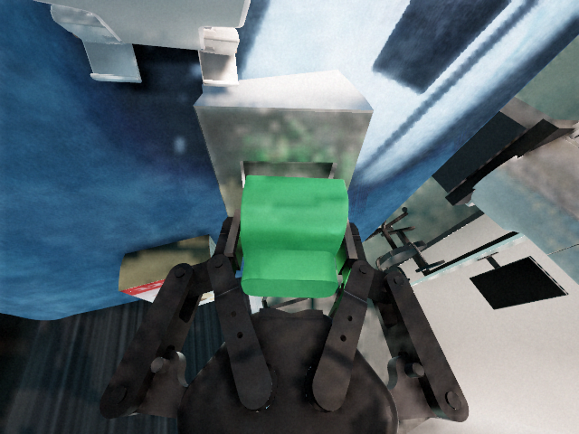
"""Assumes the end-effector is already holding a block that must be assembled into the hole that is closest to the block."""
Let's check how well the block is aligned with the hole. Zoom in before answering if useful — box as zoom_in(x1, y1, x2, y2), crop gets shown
zoom_in(180, 150, 360, 330)
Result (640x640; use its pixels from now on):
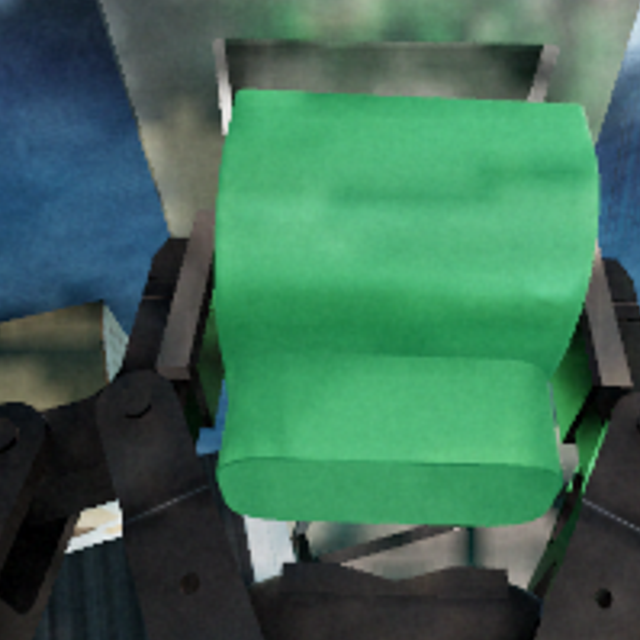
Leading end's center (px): (394, 207)
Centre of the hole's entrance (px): (377, 163)
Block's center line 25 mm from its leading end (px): (393, 300)
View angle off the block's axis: 47°
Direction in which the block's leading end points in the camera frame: [0.01, -0.76, 0.65]
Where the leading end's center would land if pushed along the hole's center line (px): (393, 178)
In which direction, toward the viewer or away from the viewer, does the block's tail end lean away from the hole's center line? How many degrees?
0°
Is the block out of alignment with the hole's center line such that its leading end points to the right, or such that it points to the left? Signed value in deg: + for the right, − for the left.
1
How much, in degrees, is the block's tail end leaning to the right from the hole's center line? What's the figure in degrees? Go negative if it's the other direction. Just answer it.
-1
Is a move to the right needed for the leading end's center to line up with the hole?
No
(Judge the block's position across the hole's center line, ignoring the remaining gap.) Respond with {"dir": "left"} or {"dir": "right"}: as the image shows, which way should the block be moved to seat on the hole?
{"dir": "left"}
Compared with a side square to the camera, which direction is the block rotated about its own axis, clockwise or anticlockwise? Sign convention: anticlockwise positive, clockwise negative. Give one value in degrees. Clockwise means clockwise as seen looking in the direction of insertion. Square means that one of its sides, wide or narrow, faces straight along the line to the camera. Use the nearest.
-3
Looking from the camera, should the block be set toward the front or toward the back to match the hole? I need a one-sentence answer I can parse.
It should be set toward the front.
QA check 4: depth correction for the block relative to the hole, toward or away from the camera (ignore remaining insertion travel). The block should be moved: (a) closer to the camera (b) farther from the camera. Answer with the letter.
a
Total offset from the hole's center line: 6 mm
